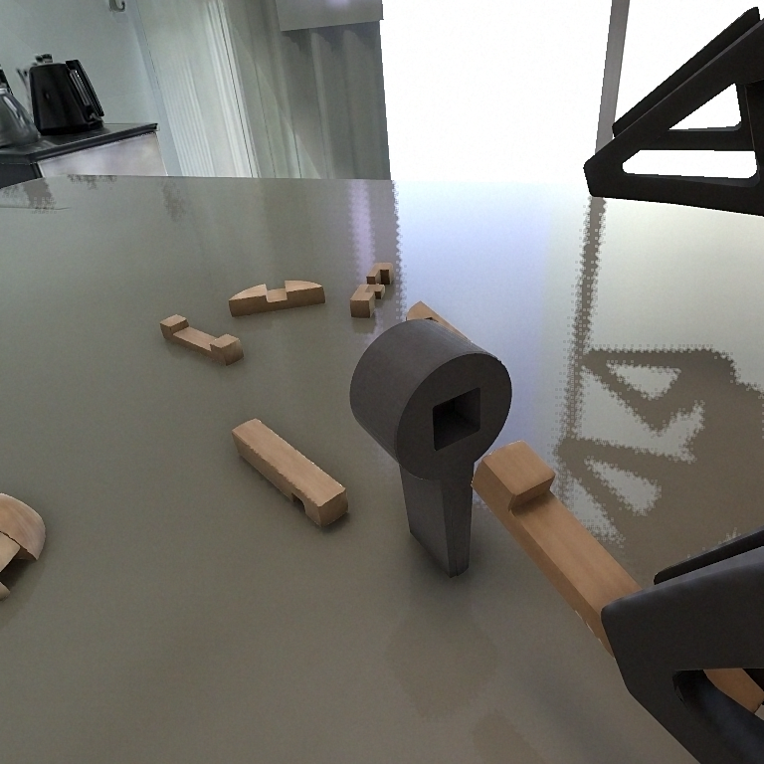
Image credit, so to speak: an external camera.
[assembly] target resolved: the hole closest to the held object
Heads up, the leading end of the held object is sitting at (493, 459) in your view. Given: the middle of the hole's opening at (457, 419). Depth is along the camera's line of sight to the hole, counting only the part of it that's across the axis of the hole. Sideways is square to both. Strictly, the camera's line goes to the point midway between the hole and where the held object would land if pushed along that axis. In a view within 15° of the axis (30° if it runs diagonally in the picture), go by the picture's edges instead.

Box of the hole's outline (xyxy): [432, 386, 480, 452]
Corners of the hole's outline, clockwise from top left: (432, 407), (480, 386), (480, 430), (434, 452)
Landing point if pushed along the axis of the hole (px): (448, 423)
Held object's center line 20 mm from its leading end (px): (559, 532)
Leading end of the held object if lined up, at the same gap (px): (502, 454)
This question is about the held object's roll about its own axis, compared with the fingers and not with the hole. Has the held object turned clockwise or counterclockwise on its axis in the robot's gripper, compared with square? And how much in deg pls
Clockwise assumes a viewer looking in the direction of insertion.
0°
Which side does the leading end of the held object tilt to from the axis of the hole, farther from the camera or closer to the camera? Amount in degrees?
11° closer
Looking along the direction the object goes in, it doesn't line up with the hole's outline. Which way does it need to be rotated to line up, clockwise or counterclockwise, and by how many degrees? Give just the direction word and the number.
counterclockwise 3
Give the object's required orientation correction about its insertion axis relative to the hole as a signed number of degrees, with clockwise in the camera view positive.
-3°
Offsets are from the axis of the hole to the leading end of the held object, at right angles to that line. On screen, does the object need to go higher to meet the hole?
Yes
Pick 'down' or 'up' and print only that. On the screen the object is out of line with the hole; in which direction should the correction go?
up
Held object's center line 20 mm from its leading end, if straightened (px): (564, 516)
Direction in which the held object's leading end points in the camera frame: [-0.51, -0.62, 0.60]
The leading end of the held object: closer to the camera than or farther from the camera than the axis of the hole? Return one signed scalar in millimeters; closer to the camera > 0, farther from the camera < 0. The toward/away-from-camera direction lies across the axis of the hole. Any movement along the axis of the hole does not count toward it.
1
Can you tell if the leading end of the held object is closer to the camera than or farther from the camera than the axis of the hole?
Closer
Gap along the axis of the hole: 16 mm
